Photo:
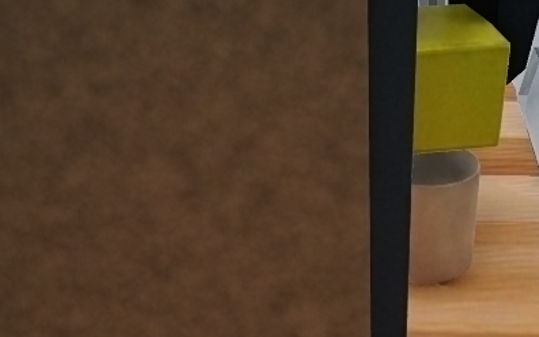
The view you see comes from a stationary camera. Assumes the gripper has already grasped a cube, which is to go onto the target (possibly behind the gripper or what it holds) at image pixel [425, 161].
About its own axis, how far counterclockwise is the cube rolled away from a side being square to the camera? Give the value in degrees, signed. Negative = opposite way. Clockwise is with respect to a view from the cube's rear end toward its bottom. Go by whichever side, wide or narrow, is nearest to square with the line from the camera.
19

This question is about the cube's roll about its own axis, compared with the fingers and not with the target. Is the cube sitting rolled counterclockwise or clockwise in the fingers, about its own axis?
Clockwise

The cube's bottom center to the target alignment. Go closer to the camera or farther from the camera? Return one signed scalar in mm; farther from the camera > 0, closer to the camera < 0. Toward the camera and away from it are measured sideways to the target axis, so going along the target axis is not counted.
0.0
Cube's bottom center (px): [427, 128]
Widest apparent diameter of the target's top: 108 px
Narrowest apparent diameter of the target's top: 46 px
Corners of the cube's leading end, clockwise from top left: [359, 110], [463, 101], [500, 149], [388, 158]
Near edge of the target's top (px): [424, 186]
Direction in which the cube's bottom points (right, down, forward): [0.03, 0.85, 0.53]
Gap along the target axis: 9.6 mm
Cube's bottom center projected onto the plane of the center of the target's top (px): [425, 161]
